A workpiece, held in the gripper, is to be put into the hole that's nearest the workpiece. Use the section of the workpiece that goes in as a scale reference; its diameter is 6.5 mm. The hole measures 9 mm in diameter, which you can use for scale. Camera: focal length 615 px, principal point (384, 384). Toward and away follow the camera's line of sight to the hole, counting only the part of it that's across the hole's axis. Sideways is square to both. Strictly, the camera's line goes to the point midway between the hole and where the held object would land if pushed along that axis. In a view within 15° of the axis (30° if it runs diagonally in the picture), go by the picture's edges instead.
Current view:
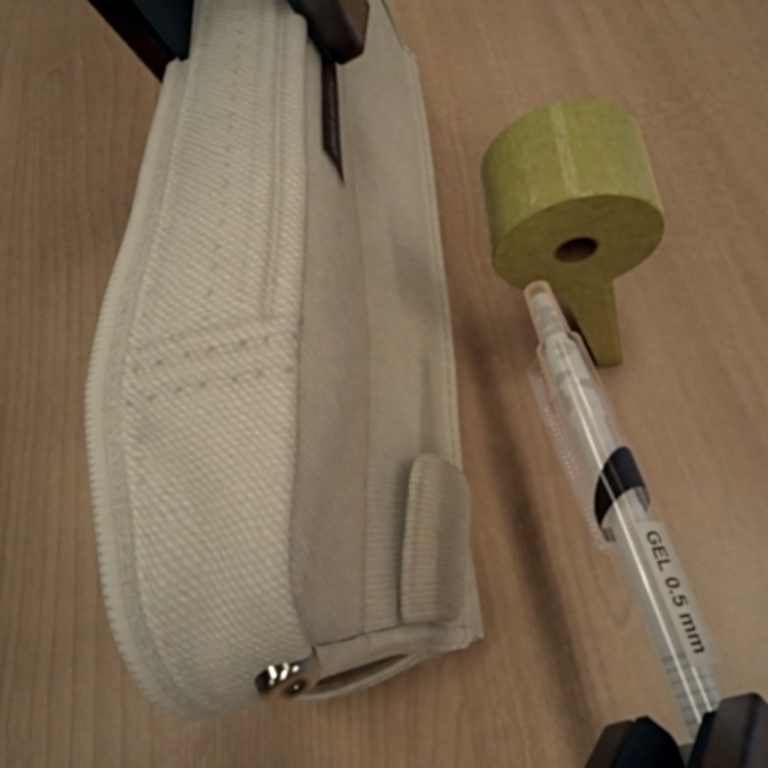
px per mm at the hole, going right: 4.7
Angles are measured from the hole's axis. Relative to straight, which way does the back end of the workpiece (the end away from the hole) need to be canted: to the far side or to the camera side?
Far side
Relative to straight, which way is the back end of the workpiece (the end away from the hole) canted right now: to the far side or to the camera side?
Camera side
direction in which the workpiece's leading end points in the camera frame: [-0.16, -0.82, 0.55]
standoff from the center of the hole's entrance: 9.0 mm
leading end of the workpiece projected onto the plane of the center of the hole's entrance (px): (530, 255)
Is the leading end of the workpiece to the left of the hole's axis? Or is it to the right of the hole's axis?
left
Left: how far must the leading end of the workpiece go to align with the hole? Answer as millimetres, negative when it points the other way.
-10.1
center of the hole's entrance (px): (576, 249)
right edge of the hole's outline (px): (597, 245)
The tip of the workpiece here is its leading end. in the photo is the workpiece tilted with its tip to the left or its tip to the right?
left
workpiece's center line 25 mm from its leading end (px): (572, 380)
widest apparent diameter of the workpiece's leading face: 26 px
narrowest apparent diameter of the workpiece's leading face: 15 px
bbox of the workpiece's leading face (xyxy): [523, 280, 548, 297]
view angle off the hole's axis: 57°
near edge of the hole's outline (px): (575, 238)
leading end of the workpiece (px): (536, 288)
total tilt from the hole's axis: 12°
